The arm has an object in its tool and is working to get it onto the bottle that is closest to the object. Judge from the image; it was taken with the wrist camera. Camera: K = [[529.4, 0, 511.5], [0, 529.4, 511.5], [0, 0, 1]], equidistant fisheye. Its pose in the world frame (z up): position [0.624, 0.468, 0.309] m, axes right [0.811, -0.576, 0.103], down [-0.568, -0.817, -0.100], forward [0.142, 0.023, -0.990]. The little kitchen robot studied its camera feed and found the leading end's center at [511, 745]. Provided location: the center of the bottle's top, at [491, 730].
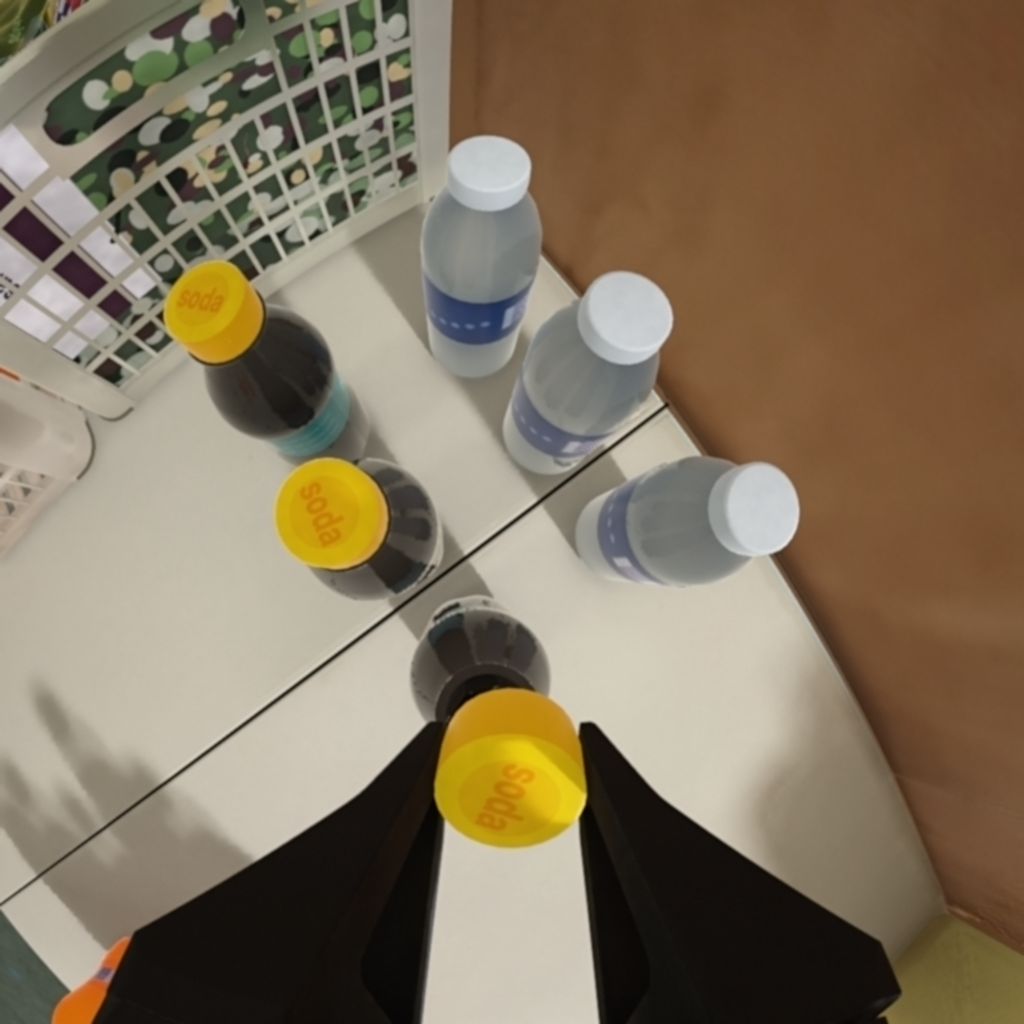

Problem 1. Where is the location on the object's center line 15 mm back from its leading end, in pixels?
[510, 787]
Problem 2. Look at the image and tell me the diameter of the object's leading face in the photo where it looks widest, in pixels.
131 px
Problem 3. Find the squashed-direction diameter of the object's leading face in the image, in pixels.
107 px
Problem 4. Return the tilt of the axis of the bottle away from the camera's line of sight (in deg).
18.2°
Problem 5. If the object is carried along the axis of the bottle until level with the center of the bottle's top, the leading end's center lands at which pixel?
[501, 714]
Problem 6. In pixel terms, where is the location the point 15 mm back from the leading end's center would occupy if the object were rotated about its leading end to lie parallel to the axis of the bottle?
[520, 771]
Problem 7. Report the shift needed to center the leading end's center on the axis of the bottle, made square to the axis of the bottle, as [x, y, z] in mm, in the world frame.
[-4.6, -1.9, 0.0]
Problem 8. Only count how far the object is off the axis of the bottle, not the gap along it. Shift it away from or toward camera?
Away
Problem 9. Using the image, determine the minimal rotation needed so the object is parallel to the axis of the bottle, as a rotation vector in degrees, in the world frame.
[-7, 13, 0]
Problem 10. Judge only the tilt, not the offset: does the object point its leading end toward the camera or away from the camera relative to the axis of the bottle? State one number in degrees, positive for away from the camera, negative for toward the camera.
-11.5
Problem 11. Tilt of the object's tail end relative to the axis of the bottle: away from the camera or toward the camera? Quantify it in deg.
away, 11.5°
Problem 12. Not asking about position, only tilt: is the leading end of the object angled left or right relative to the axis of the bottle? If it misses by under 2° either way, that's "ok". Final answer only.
right
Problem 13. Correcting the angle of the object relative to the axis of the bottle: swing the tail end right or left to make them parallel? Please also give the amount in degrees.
right, 9.5°
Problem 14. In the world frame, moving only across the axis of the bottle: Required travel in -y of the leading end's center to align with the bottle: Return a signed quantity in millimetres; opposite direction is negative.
1.9
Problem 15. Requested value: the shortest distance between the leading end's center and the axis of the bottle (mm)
5.0 mm
